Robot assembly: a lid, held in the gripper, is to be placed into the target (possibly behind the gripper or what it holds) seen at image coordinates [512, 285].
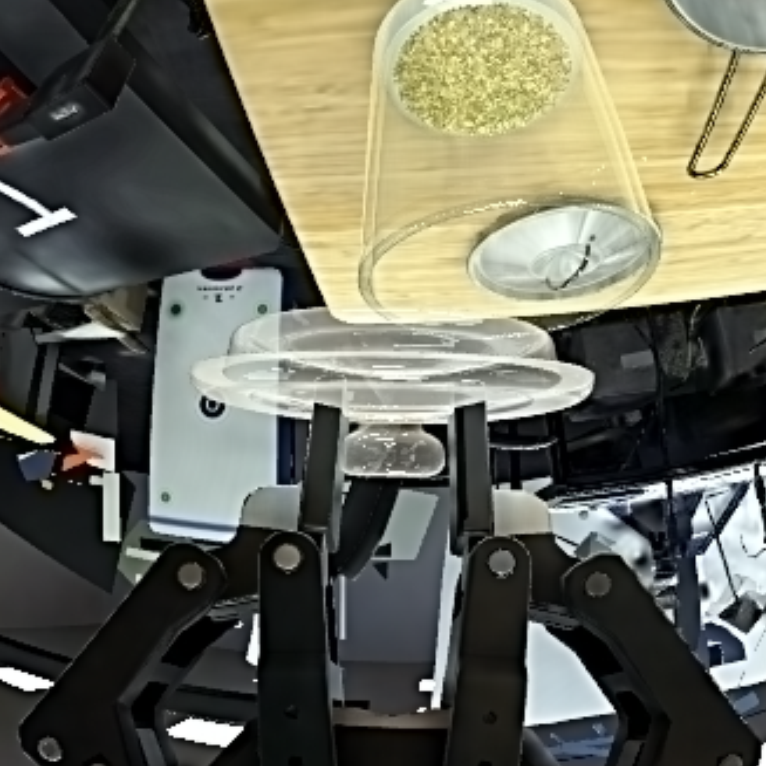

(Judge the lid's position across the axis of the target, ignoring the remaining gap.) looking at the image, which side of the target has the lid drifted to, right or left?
left
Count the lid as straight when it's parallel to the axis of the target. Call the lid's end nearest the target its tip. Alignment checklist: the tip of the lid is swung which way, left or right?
right
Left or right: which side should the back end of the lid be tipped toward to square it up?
Right
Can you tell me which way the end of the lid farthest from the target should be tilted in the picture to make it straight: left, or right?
Right
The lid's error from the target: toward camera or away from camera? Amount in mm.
Toward camera, 18 mm.
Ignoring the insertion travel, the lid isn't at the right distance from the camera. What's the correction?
Move it farther from the camera.
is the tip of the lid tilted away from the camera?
no
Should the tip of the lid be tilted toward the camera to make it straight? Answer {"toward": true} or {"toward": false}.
{"toward": false}
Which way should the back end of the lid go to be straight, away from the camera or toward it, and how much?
Toward the camera, 8 degrees.
